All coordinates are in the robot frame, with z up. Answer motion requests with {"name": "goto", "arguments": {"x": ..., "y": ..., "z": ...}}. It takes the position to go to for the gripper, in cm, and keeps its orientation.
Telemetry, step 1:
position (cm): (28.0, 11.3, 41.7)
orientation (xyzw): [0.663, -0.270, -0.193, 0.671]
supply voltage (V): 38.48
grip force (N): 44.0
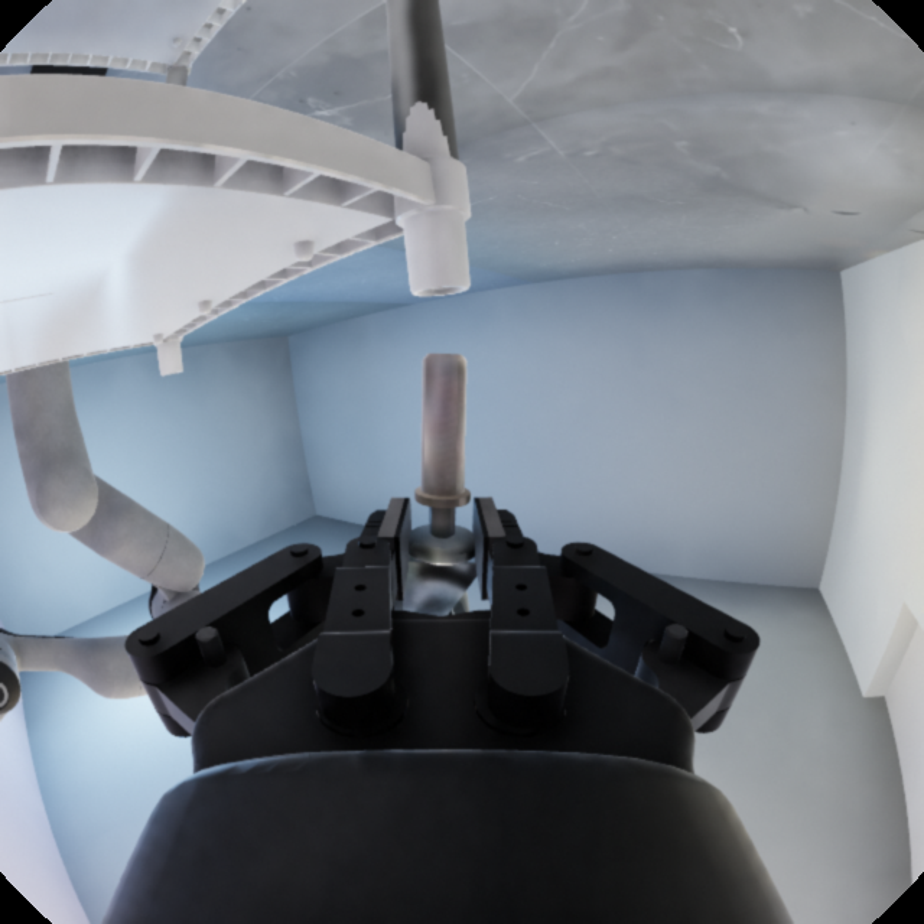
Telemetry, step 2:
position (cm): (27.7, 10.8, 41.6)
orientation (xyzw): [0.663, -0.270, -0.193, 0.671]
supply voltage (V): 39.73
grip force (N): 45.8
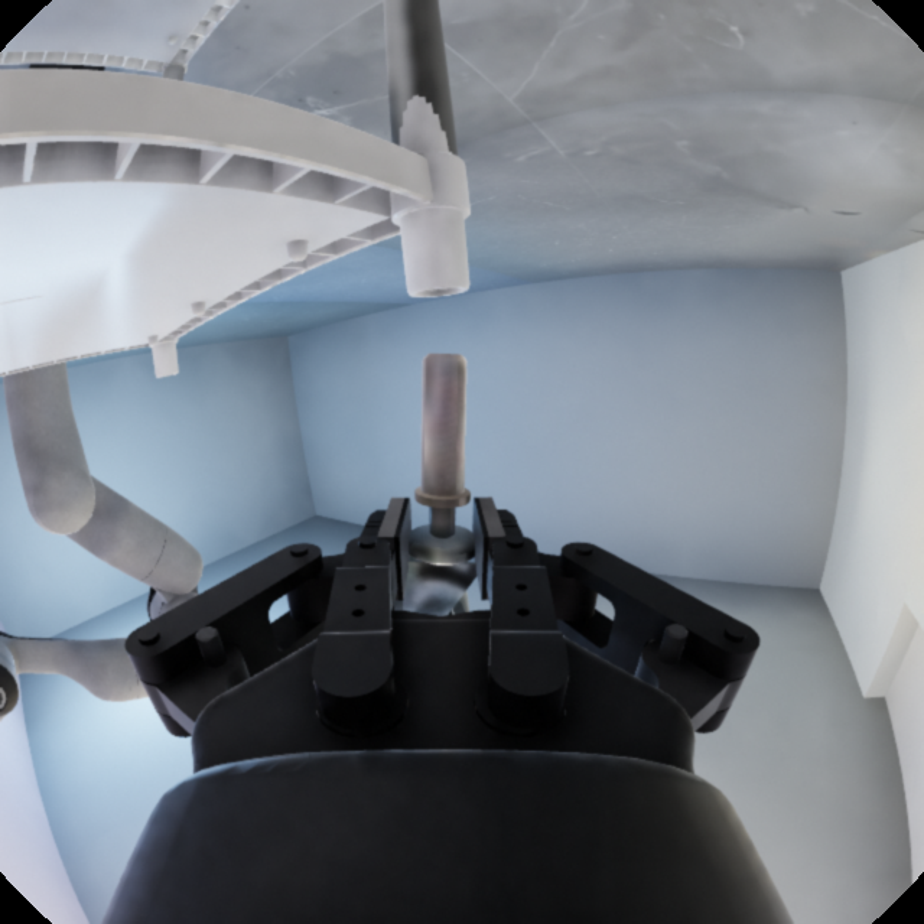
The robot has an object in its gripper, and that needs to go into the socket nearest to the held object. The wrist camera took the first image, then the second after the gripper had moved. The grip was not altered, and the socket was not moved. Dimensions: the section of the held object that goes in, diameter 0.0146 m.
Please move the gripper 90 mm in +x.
{"name": "goto", "arguments": {"x": 36.7, "y": 10.8, "z": 41.6}}

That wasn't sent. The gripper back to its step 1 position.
{"name": "goto", "arguments": {"x": 28.0, "y": 11.3, "z": 41.7}}
